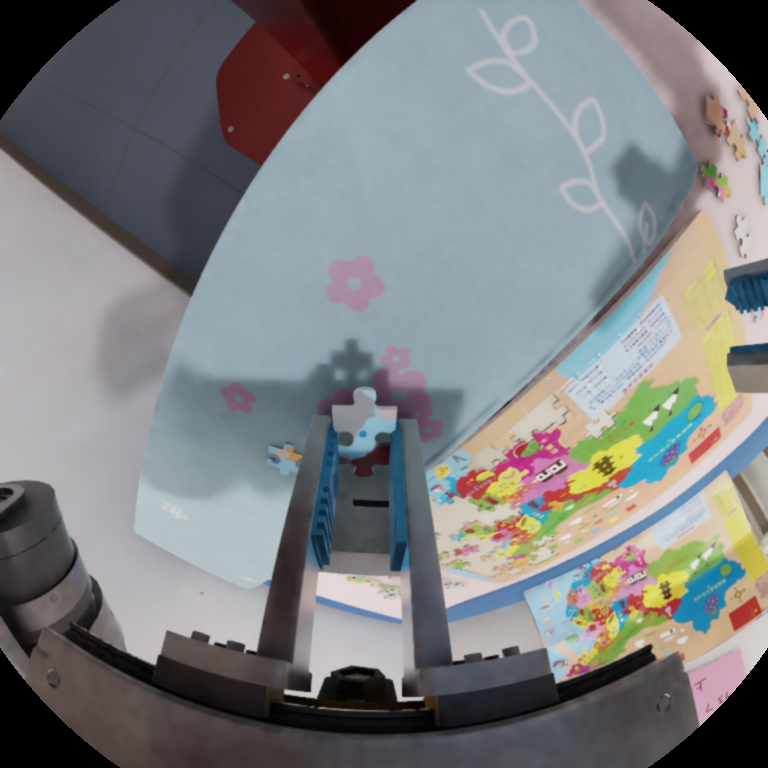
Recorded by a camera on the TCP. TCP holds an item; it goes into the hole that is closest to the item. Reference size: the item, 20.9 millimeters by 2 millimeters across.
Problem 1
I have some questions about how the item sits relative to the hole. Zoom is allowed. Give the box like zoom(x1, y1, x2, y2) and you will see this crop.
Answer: zoom(310, 400, 490, 580)
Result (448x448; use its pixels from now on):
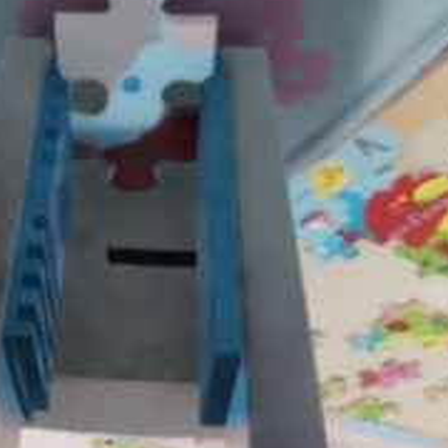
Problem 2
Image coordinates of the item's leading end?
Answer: (133, 189)
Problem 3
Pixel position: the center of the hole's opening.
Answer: (169, 258)
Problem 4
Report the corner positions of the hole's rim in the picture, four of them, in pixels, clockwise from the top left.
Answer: (107, 247), (231, 252), (231, 268), (105, 263)
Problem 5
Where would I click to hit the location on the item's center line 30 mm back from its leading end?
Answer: (135, 44)
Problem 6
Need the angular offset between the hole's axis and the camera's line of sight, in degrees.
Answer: 33°
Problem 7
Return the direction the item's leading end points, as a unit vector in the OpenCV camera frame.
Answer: [-0.05, 0.83, 0.56]
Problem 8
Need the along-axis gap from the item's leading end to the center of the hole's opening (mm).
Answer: 22.3 mm
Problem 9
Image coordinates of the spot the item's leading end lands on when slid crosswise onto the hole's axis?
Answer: (172, 181)
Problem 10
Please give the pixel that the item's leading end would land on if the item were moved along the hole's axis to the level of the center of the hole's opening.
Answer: (134, 265)
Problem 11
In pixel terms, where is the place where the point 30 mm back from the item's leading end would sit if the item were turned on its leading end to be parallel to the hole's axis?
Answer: (133, 47)
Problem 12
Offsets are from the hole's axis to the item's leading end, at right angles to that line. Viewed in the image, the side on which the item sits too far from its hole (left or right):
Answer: Left
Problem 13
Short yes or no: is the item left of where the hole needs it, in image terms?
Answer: Yes
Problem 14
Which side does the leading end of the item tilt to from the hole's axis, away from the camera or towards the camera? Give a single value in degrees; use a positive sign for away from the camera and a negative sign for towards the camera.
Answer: -1
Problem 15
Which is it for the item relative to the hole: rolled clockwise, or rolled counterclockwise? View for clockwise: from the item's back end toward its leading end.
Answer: Counterclockwise
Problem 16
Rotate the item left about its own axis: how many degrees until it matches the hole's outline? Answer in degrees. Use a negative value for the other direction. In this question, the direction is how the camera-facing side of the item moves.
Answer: 3
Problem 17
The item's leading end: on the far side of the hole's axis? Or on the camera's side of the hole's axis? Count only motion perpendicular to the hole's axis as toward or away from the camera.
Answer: Camera's side
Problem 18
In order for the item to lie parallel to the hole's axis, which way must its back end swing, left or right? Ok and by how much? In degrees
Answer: Left, 1°
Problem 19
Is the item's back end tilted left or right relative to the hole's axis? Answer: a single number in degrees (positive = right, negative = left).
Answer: 1
